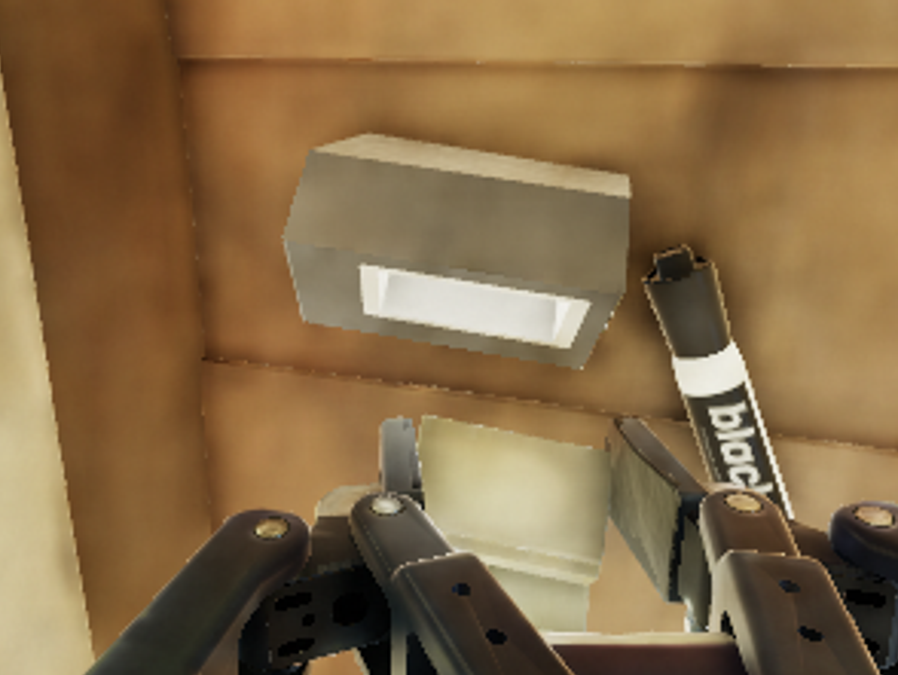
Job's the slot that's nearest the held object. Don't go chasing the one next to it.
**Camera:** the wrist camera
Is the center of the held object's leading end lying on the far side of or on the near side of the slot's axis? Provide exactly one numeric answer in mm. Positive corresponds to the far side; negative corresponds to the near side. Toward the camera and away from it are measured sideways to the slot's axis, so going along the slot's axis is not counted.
9.6
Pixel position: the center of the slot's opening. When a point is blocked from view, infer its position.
(469,308)
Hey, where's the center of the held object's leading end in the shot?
(512,444)
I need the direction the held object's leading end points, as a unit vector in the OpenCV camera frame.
[0.21, -0.86, 0.46]
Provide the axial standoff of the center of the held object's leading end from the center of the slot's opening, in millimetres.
28.7 mm
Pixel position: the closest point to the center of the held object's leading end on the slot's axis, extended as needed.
(450,420)
